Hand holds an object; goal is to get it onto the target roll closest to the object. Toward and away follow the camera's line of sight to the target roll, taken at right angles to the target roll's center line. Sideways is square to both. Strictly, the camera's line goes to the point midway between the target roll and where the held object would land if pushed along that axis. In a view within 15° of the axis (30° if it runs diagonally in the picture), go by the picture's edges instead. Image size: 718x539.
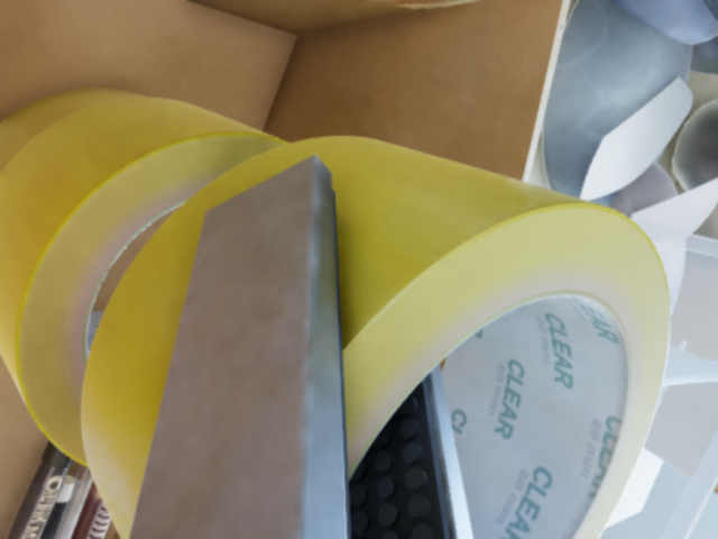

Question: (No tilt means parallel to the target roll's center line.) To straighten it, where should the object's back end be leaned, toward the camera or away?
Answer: It should be leaned away from the camera.
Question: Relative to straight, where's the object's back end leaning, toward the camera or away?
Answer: It's leaning toward the camera.
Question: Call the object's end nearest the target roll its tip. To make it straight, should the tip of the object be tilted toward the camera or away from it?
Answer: The tip should be tilted 3.4° toward the camera.
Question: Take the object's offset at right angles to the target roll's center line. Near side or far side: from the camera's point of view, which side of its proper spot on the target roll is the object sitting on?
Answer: Near side
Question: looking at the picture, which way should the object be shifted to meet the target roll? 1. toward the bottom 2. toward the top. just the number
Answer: 1
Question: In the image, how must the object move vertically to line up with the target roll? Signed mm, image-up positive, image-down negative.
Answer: -8.1 mm
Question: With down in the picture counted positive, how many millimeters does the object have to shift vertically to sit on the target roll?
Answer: 8.1 mm
